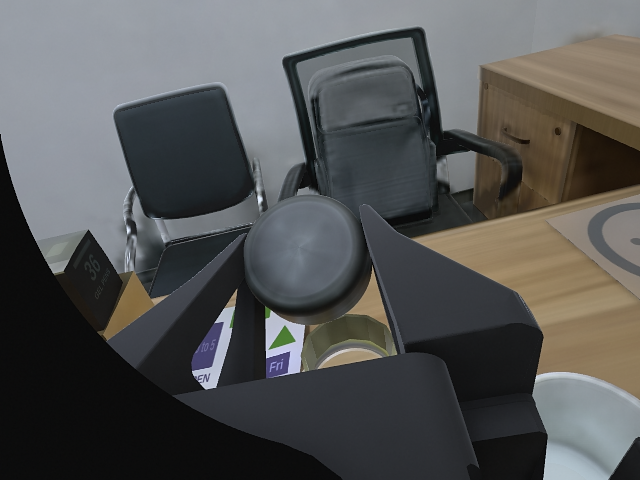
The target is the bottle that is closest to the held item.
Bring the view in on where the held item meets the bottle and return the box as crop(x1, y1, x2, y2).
crop(170, 160, 490, 480)
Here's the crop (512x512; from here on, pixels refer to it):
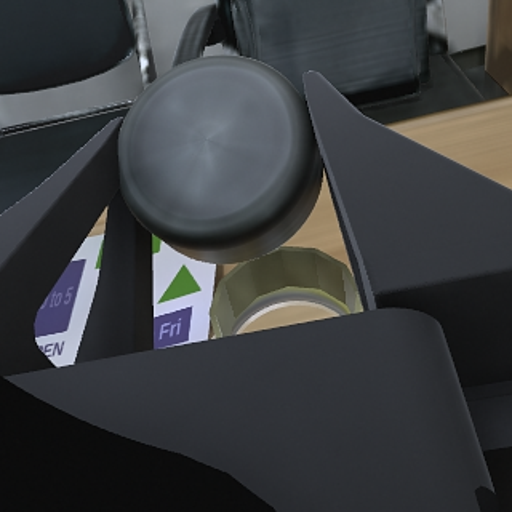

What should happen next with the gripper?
Swing the held item's tail end 8° right and 29° to the far side, pivoting on its leading end. Move the held item 0.51 cm right and 1.38 cm to the near side. Then guide it straight on.

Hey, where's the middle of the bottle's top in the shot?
(284, 303)

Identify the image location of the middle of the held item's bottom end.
(229, 170)

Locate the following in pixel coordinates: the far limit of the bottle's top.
(270, 247)

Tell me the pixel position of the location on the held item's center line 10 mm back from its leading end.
(217, 154)

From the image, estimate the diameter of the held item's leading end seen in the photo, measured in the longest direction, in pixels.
190

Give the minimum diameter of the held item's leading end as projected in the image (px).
172

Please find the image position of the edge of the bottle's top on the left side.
(208, 321)

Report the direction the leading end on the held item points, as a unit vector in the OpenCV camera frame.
[0.23, 0.39, 0.89]

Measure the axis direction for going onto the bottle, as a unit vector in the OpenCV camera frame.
[0.18, 0.80, 0.57]

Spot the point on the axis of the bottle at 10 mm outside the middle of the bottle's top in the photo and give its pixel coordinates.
(278, 274)

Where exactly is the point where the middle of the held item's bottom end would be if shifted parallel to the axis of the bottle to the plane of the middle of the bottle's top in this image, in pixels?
(253, 264)

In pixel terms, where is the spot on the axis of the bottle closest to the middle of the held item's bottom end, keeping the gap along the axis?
(262, 205)

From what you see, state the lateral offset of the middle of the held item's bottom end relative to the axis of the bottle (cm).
1.47
